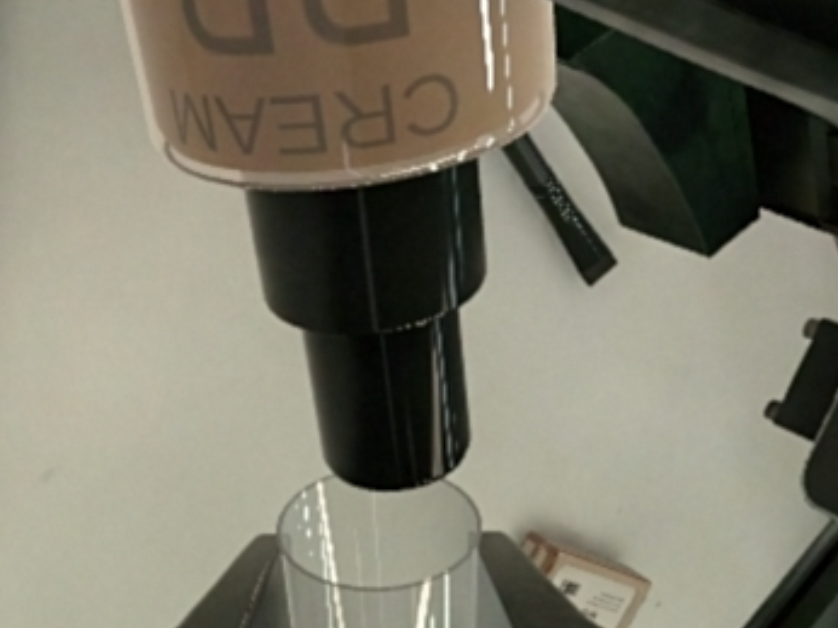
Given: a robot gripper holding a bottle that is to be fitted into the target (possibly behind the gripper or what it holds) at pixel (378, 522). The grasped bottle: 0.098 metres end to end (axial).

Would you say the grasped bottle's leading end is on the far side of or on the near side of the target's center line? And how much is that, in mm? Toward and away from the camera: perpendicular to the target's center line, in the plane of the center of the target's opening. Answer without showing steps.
Far side, 1.7 mm
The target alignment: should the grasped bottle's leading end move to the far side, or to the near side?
Near side
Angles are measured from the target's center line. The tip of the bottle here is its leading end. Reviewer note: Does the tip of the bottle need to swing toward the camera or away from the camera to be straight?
The tip needs to swing 2° toward the camera.
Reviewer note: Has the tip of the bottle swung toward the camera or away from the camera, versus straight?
The tip has swung 2° away from the camera.
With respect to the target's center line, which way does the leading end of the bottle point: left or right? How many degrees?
Right, 4°
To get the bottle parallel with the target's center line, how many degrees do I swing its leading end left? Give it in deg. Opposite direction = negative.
4
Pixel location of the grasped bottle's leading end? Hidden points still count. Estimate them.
(397, 452)
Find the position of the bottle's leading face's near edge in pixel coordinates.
(400, 498)
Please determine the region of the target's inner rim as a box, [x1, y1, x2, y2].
[281, 467, 476, 585]
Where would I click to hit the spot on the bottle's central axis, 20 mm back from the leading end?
(375, 288)
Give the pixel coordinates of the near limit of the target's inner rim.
(380, 586)
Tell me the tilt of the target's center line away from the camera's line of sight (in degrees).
54°
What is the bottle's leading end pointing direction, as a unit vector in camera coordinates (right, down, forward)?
[0.13, 0.88, 0.46]
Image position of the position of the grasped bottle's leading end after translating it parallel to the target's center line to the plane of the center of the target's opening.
(399, 512)
